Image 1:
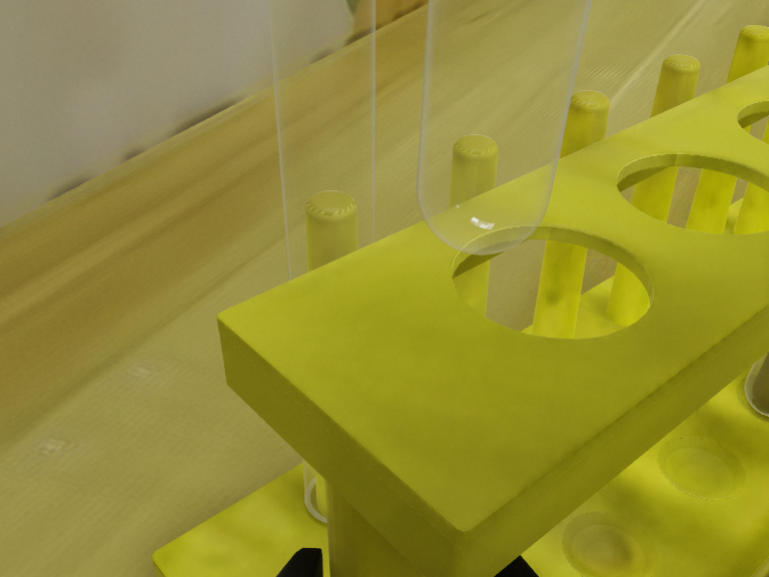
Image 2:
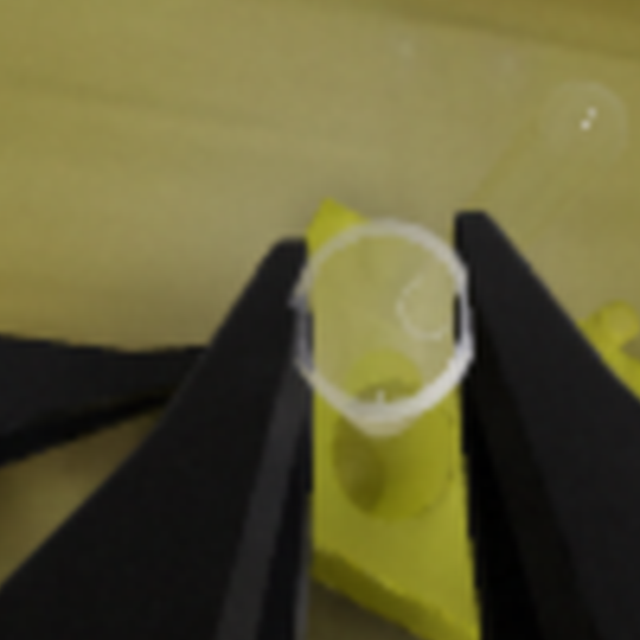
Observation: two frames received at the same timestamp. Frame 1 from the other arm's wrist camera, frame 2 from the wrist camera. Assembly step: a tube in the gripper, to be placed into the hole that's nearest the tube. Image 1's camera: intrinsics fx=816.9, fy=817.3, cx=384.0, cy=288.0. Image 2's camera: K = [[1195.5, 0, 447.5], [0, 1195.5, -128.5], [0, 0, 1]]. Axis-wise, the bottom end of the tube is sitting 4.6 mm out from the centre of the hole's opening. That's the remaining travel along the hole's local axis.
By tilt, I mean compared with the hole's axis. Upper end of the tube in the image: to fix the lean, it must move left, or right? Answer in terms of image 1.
left
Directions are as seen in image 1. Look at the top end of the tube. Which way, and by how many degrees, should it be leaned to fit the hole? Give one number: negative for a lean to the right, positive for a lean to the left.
+3.3°
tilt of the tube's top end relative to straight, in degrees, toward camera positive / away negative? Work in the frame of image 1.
+8.7°
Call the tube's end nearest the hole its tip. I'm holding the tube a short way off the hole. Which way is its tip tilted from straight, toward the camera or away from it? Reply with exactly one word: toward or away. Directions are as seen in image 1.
away
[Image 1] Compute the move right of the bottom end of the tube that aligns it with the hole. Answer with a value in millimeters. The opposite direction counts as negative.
8.9
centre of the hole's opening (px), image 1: (551, 276)
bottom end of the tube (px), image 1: (475, 239)
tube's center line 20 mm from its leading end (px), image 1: (497, 81)
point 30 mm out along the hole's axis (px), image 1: (586, 14)
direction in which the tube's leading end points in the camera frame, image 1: [-0.03, 0.72, 0.70]
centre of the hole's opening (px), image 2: (395, 448)
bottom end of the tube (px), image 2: (383, 393)
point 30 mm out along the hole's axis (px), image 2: (422, 428)
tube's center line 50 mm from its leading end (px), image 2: (383, 377)
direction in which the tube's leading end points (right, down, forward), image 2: [-0.05, 0.44, 0.90]
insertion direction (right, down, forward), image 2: [-0.18, 0.51, 0.84]
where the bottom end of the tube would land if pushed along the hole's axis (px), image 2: (380, 396)
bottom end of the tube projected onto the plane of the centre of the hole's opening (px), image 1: (473, 272)
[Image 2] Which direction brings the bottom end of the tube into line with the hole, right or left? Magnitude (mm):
right, 3.0 mm
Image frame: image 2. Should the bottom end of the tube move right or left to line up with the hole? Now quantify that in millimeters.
right, 3.0 mm
